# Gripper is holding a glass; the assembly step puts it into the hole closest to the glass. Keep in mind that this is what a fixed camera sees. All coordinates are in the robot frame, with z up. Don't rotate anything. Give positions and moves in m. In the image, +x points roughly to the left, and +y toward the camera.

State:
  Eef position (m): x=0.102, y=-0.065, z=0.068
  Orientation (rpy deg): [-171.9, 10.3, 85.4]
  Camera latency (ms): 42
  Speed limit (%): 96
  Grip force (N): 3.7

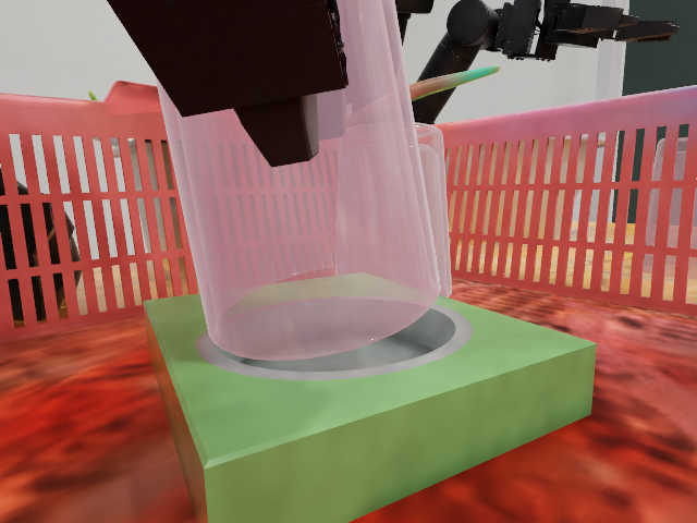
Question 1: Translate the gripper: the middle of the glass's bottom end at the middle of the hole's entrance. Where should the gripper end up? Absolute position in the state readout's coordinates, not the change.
x=0.099, y=-0.068, z=0.060
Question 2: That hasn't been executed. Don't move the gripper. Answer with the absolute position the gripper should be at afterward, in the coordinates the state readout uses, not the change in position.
x=0.102, y=-0.065, z=0.068
